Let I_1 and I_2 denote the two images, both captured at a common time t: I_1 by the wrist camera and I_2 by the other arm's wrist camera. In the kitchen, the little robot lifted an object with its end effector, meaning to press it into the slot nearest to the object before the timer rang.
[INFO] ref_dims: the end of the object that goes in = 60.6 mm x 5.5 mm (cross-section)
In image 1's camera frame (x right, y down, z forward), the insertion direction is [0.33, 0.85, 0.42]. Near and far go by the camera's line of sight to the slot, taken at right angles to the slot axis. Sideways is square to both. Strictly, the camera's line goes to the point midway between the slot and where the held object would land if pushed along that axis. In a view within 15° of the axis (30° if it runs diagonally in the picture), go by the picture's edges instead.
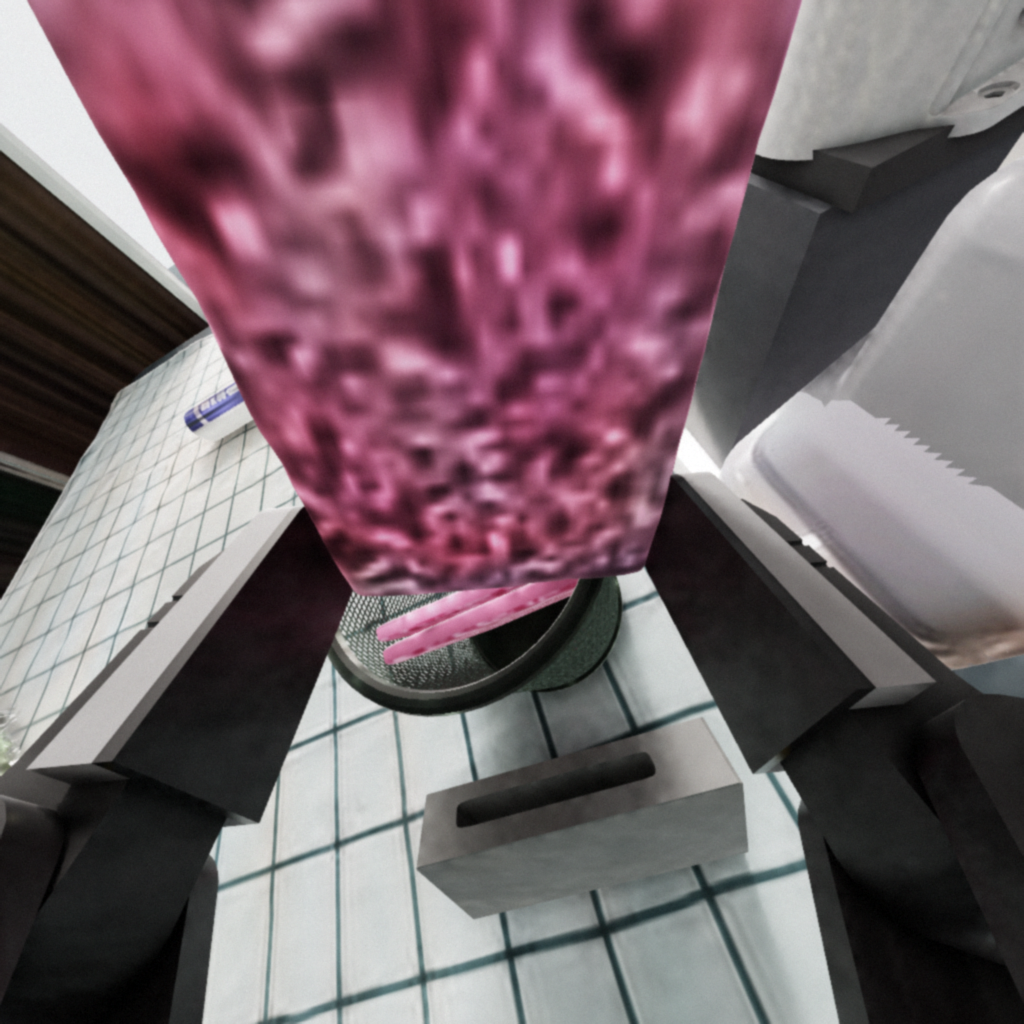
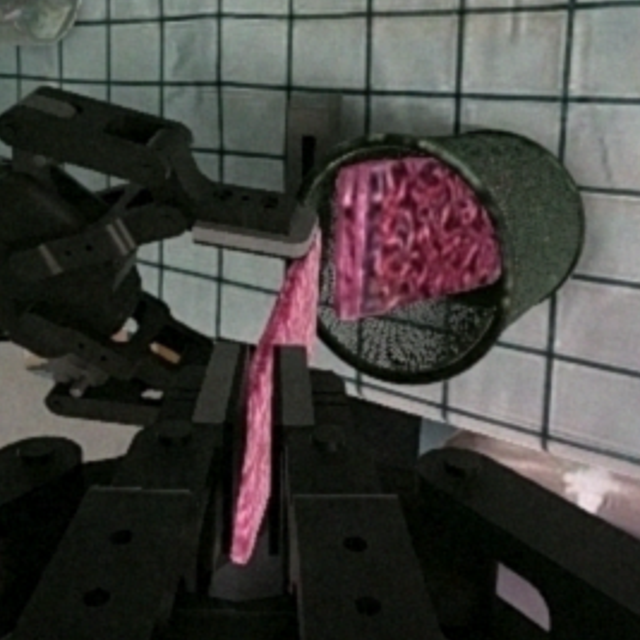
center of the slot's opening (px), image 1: [552, 789]
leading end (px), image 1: [502, 581]
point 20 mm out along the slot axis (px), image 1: [531, 753]
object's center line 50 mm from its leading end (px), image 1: [466, 298]
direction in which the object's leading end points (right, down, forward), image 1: [0.07, 0.80, 0.60]
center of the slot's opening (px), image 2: [306, 201]
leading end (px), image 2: [311, 291]
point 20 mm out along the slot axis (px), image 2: [306, 214]
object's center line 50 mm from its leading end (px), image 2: [276, 389]
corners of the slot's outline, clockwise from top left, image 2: [301, 134], [316, 135], [312, 264], [297, 264]
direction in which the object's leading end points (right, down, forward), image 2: [0.25, -0.47, 0.84]
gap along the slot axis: 74.6 mm
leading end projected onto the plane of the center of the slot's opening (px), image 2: [312, 226]
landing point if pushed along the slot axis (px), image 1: [587, 767]

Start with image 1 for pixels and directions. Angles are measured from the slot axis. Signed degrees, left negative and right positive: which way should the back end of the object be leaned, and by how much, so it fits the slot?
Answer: -10°

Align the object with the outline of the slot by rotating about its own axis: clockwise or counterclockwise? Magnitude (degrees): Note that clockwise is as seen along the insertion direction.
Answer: counterclockwise, 3°

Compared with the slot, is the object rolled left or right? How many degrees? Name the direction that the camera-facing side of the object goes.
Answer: left, 3°

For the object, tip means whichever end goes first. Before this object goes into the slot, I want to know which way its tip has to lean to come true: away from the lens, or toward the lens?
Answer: Toward the lens

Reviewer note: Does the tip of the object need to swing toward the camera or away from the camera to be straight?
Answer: The tip needs to swing 16° toward the camera.

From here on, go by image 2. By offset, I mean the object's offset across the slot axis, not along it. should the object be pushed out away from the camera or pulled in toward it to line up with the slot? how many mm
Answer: pulled in toward the camera, 11.8 mm
